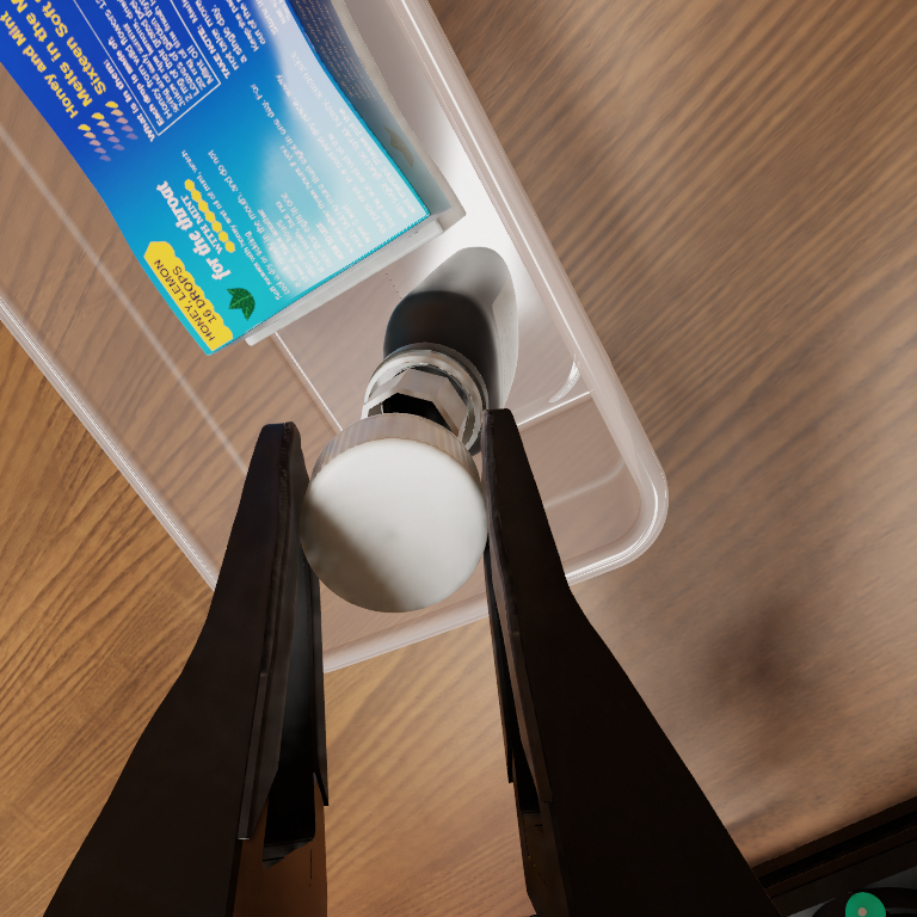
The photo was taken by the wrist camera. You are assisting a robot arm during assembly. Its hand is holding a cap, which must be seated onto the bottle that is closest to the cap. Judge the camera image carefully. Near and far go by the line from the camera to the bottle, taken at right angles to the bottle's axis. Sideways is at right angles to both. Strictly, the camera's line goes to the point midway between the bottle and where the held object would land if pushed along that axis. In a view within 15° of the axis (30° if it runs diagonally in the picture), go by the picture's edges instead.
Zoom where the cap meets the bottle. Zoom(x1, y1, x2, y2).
zoom(230, 280, 670, 720)
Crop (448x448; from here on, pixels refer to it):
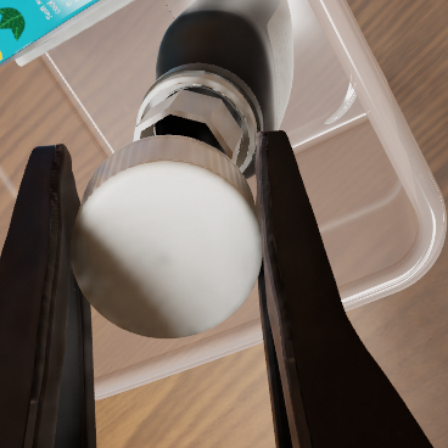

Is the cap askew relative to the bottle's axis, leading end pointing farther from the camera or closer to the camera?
Farther

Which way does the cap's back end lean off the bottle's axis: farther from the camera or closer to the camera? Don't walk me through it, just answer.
Closer

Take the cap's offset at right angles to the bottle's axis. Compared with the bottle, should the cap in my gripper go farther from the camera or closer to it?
It should go farther from the camera.

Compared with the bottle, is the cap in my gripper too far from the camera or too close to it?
It's too close to the camera.

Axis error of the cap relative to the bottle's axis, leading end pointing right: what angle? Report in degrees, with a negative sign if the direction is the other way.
-8.2

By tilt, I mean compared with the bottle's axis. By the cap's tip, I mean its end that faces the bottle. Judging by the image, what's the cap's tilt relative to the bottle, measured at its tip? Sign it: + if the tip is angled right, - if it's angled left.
-8.2°

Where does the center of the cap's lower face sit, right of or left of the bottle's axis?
Right

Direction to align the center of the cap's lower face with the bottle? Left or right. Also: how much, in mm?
Left, 3.9 mm

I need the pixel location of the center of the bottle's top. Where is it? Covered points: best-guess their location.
x=180, y=159

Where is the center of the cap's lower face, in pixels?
x=168, y=219

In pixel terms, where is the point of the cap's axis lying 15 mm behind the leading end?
x=167, y=253

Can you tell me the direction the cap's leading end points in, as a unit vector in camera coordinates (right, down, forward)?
[-0.07, -0.29, 0.96]

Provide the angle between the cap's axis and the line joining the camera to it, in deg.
19.6 degrees

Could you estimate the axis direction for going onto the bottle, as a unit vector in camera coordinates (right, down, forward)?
[0.18, -0.43, 0.88]

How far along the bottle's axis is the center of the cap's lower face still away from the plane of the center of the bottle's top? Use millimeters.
39.3 mm

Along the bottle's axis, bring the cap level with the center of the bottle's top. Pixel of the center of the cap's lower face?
x=215, y=133
